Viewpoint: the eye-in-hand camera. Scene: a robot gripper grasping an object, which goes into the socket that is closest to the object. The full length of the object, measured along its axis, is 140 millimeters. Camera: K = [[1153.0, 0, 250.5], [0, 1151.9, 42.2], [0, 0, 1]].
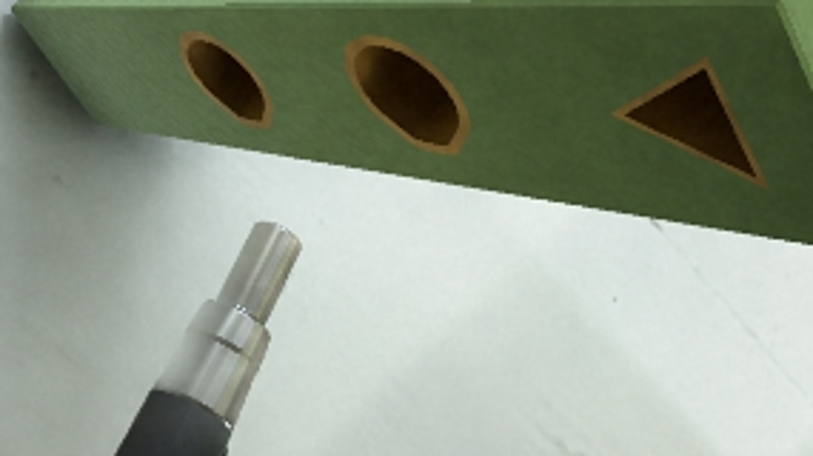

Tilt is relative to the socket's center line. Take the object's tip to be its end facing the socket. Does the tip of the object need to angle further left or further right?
Further right

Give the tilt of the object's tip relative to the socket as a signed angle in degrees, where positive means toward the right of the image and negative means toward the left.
-14°

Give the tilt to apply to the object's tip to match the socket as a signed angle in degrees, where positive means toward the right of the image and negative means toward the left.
+14°

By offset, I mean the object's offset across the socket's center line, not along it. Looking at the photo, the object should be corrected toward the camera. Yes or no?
Yes

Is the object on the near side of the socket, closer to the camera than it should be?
No
